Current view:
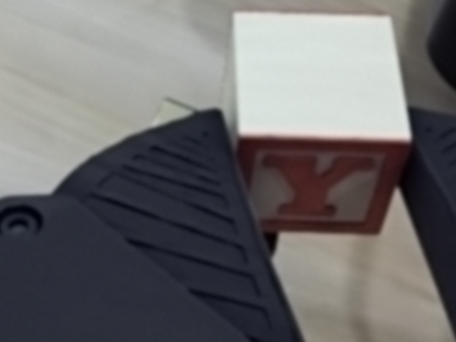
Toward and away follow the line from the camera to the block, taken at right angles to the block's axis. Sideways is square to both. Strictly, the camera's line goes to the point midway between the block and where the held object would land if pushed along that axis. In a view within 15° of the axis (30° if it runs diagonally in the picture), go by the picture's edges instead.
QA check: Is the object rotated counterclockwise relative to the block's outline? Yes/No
Yes
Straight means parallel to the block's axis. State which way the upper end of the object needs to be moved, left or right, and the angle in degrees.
Right, 12 degrees
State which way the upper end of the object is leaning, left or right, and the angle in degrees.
Left, 12 degrees
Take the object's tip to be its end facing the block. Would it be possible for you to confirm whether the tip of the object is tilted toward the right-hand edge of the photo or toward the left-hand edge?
It is tilted toward the right-hand edge.
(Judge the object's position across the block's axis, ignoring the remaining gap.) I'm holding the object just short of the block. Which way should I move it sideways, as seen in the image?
Left.
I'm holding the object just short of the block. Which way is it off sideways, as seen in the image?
Right.
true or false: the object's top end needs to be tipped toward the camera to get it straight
false
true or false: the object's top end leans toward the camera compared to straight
true
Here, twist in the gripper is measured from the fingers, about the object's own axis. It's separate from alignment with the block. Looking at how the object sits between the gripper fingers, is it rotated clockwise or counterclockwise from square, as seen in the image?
Clockwise
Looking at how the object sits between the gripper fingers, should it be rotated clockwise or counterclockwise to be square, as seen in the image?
Counterclockwise
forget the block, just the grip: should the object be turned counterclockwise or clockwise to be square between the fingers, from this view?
counterclockwise
